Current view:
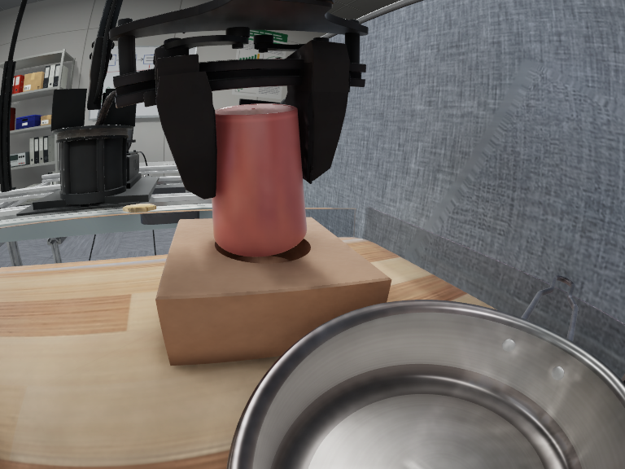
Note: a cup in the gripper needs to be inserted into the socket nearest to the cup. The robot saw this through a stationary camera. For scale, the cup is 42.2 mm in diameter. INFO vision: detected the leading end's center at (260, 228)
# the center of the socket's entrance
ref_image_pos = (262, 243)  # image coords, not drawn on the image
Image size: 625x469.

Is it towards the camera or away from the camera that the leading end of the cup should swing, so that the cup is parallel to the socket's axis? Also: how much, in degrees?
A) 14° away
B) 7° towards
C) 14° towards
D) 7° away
C

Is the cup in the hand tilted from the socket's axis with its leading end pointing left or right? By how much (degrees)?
Right, 5°

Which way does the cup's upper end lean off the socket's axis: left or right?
Left

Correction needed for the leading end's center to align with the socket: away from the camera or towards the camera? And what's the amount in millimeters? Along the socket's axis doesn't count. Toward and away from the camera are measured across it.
Towards, 3 mm
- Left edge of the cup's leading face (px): (214, 230)
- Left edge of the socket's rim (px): (215, 242)
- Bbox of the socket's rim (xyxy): [214, 229, 310, 263]
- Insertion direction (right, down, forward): [-0.09, 0.95, 0.31]
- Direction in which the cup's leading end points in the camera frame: [-0.03, 0.84, 0.54]
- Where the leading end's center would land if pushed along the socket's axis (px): (259, 240)
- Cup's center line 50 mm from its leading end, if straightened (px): (266, 115)
